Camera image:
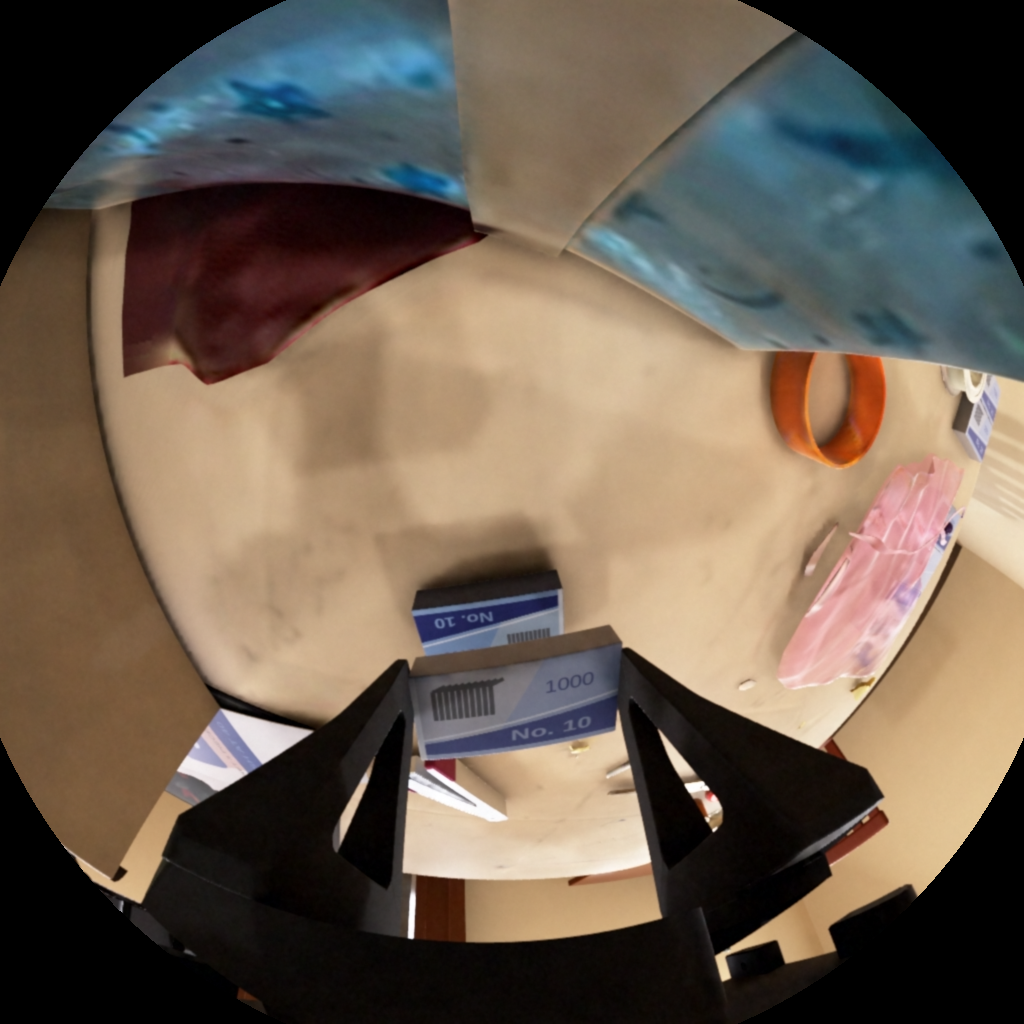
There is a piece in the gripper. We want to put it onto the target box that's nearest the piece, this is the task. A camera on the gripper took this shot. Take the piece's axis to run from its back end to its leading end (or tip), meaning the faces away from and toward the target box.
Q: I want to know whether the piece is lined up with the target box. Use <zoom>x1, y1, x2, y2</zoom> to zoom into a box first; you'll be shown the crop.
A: <zoom>370, 530, 700, 860</zoom>
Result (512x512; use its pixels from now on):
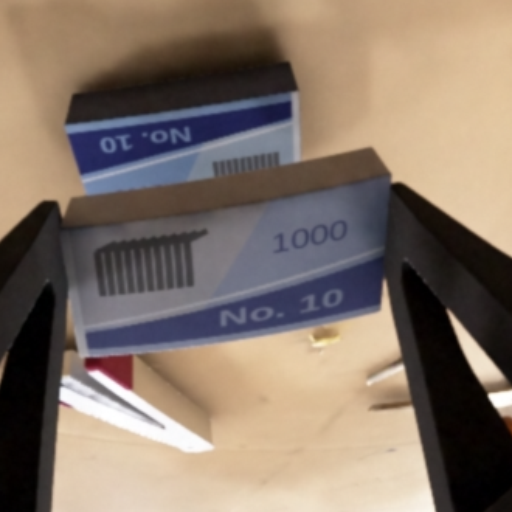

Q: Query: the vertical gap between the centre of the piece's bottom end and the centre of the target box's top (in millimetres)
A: 24.7

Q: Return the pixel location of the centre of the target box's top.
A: (190, 167)

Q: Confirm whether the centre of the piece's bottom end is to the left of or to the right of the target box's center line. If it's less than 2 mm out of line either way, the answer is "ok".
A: right

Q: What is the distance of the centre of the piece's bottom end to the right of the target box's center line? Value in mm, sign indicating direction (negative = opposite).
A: 5.9

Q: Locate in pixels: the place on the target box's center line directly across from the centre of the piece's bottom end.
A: (193, 245)

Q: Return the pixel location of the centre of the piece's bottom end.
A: (222, 244)

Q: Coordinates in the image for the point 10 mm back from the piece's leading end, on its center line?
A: (224, 272)

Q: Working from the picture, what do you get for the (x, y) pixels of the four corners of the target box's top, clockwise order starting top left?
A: (57, 124), (299, 89), (308, 199), (97, 228)

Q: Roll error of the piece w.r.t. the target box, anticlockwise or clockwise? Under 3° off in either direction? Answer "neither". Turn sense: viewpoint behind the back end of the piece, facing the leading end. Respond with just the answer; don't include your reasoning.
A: neither

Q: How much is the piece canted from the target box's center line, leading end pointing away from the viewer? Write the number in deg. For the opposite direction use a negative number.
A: 15.9
